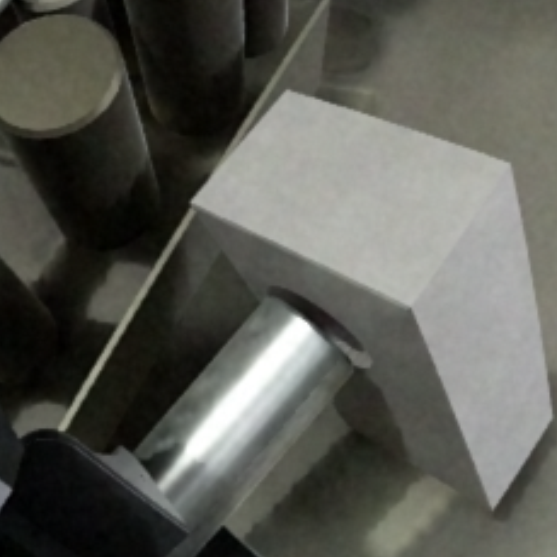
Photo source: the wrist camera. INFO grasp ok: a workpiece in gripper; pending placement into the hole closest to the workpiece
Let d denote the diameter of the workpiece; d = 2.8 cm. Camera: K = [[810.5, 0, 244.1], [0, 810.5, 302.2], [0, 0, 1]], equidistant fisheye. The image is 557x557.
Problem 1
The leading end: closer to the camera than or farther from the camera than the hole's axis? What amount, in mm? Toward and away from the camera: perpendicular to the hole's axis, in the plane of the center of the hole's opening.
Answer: Can't tell exactly from this view: somewhere between 6.0 mm closer and 5.0 mm farther. A closer look or another angle would help.

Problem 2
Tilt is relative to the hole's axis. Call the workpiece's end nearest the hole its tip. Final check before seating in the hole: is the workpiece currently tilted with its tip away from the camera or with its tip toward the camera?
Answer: It is tilted with its tip 8° toward the camera.

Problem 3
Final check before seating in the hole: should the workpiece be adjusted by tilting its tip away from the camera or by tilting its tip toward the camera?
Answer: It should be adjusted by tilting its tip 8° away from the camera.

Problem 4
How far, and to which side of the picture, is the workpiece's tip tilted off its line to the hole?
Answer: 3° to the right

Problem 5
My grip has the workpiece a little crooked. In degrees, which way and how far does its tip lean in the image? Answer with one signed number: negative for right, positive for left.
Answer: -3°
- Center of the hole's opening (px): (318, 327)
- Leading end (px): (312, 331)
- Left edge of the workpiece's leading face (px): (269, 294)
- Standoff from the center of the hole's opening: 2.4 mm
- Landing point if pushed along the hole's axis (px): (318, 323)
